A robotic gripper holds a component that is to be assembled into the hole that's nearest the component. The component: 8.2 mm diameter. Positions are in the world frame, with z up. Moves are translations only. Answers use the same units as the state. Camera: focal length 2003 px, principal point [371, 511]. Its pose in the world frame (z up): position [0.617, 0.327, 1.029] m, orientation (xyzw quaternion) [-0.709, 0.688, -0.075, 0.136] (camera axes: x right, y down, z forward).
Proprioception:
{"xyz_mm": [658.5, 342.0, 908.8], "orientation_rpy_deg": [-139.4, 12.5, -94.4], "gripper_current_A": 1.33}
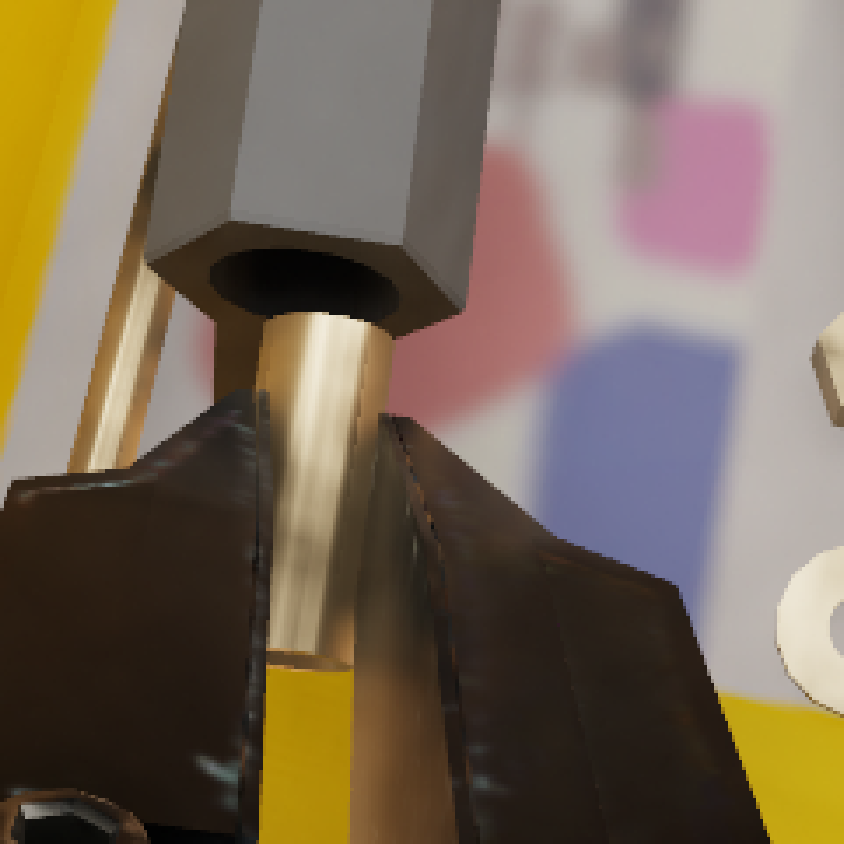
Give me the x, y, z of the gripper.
[658.5, 342.0, 908.8]
